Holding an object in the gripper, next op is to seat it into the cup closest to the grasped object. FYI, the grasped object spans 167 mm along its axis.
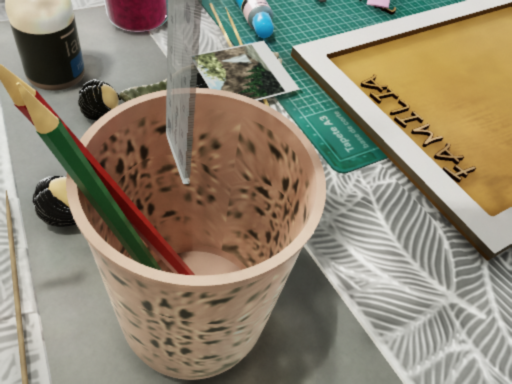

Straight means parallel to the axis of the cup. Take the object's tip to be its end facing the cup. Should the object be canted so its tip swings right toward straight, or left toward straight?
Right
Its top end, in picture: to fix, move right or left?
left
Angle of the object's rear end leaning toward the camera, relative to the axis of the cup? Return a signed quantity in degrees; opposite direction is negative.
-6
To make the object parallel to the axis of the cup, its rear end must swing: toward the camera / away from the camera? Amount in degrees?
6° toward
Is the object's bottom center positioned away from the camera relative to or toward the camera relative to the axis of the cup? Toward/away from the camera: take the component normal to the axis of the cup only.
away
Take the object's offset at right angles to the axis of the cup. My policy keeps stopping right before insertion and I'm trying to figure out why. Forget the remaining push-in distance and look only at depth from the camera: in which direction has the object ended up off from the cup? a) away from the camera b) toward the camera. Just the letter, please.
a
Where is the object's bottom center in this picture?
(177, 159)
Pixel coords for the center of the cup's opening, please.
(200, 170)
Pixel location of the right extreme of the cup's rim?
(315, 173)
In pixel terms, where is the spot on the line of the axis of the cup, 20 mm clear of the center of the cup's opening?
(202, 131)
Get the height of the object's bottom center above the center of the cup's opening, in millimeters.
2.1
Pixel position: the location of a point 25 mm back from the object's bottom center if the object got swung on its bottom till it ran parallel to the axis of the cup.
(176, 107)
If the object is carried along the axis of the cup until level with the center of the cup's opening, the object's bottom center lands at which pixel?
(177, 163)
